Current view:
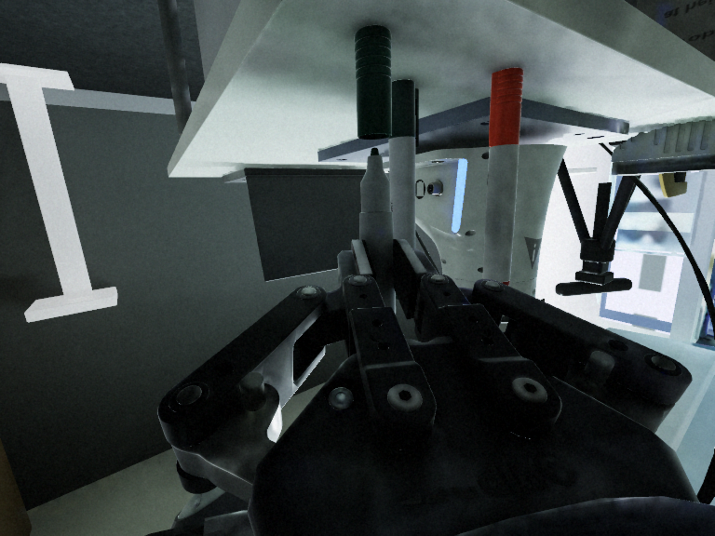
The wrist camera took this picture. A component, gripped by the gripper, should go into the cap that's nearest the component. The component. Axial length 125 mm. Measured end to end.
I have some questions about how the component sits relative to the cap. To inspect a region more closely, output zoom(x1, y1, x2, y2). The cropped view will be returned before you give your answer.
zoom(320, 100, 420, 200)
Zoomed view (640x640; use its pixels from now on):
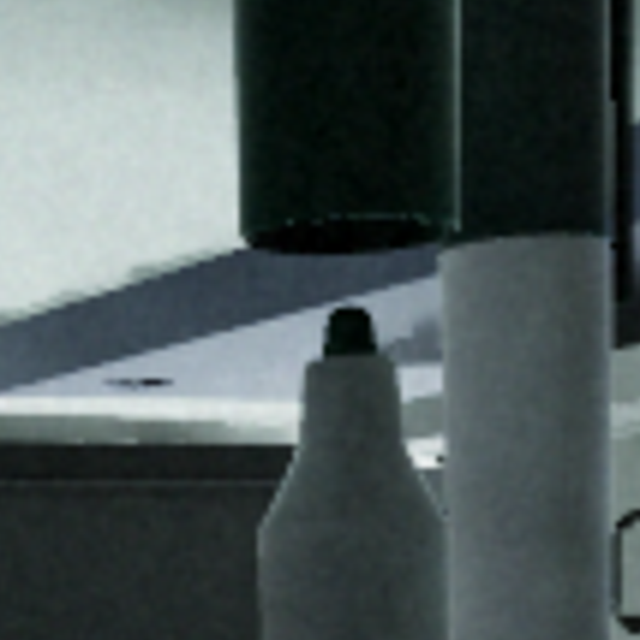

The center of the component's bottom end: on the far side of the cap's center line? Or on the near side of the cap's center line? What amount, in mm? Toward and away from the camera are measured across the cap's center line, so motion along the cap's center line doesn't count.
Hard to tell from this view: somewhere between 2.0 mm to the near side and 9.0 mm to the far side. A closer look or another angle would help.

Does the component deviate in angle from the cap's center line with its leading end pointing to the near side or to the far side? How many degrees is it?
4 degrees to the far side
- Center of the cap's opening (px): (349, 234)
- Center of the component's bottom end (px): (348, 306)
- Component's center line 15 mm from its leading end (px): (354, 514)
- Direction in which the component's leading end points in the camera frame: [-0.04, -0.99, -0.15]
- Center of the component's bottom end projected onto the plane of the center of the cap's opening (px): (345, 236)
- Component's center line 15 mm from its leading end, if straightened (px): (356, 515)
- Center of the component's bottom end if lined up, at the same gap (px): (352, 305)
